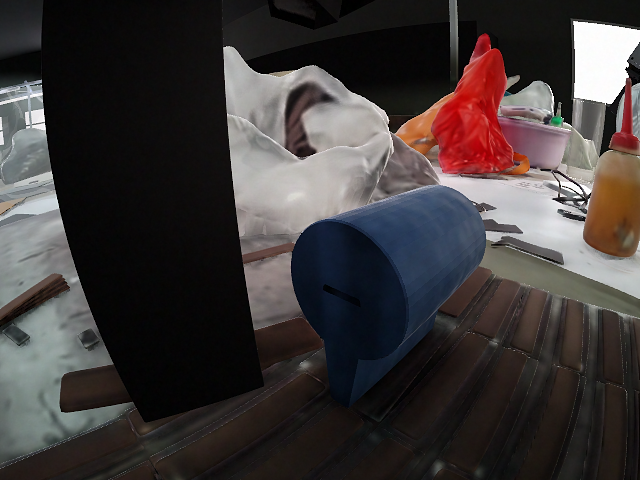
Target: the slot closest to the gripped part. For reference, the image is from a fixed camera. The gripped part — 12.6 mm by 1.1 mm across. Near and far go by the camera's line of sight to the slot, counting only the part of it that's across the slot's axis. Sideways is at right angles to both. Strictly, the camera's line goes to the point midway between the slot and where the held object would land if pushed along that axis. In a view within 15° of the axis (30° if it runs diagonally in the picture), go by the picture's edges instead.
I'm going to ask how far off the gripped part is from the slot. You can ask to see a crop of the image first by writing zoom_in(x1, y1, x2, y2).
zoom_in(230, 250, 410, 430)
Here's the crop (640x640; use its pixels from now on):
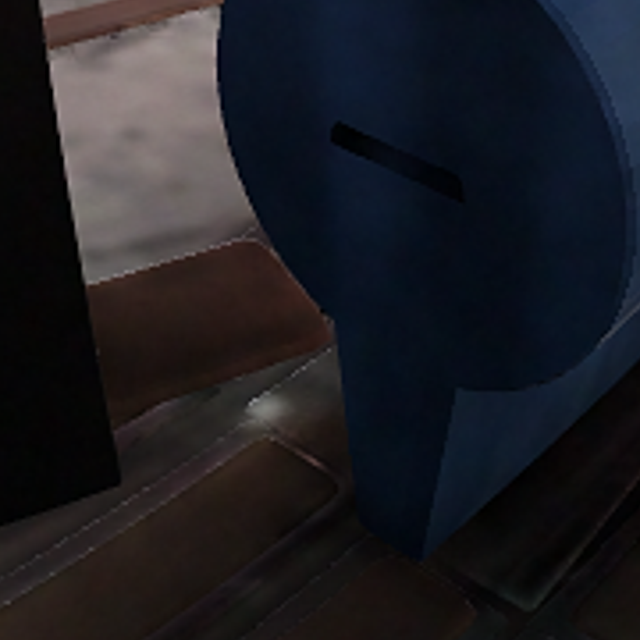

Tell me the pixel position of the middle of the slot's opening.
(394, 159)

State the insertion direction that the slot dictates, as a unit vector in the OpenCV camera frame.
[0.70, -0.27, 0.66]

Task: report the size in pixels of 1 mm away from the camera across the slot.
8.5

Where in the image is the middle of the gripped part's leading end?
(298, 282)

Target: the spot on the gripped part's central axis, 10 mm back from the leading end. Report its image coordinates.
(169, 322)

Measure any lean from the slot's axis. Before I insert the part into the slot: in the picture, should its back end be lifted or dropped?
Dropped

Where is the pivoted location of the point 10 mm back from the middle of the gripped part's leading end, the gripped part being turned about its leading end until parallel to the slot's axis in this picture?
(192, 346)

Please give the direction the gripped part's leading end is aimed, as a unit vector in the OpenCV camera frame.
[0.87, -0.17, 0.46]

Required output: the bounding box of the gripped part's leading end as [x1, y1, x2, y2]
[260, 234, 338, 335]

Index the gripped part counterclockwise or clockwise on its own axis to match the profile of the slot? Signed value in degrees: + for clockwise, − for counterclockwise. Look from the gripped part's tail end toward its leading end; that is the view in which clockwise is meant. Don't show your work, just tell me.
-5.5

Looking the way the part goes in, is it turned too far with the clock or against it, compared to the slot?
With it

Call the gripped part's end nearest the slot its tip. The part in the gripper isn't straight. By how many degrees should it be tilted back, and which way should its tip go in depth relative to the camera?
11.1°, tip away from the camera

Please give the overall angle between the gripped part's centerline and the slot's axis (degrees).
16.6
